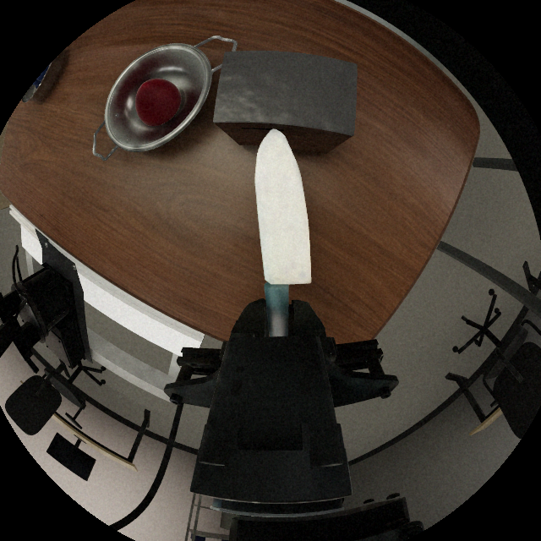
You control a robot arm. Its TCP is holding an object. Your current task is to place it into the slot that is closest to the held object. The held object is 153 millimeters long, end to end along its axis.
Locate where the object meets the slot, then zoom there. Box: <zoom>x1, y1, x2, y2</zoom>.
<zoom>200, 80, 390, 270</zoom>
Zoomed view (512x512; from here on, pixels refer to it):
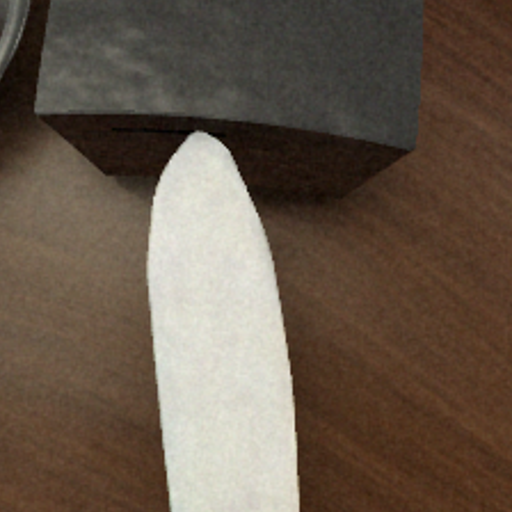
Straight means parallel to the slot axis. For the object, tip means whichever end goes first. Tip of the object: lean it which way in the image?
Right
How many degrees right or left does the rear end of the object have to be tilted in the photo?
9° left.
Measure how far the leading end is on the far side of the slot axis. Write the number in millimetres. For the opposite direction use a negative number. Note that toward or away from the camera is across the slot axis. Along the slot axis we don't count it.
-9.9
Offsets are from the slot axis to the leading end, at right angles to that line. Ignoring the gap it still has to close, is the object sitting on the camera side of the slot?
Yes
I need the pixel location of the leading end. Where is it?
[199, 131]
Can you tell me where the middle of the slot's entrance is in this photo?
[168, 131]
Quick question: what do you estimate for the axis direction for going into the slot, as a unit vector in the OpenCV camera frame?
[0.10, -0.91, -0.39]
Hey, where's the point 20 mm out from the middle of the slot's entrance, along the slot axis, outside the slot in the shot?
[158, 224]
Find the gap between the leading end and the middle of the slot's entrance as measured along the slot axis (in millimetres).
2.2
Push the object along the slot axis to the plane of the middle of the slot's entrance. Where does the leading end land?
[200, 121]
